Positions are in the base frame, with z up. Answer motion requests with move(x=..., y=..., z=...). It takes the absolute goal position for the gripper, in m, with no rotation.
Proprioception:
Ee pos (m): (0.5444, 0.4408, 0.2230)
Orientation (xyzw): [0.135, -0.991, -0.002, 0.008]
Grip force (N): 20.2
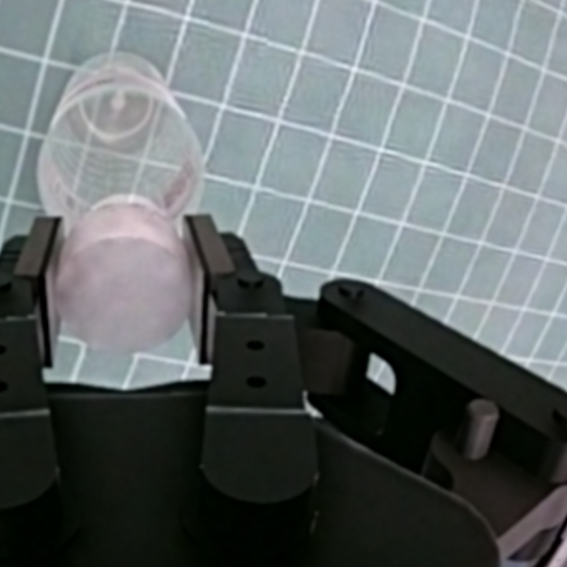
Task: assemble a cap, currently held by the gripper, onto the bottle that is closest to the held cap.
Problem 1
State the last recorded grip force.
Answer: 20.2 N
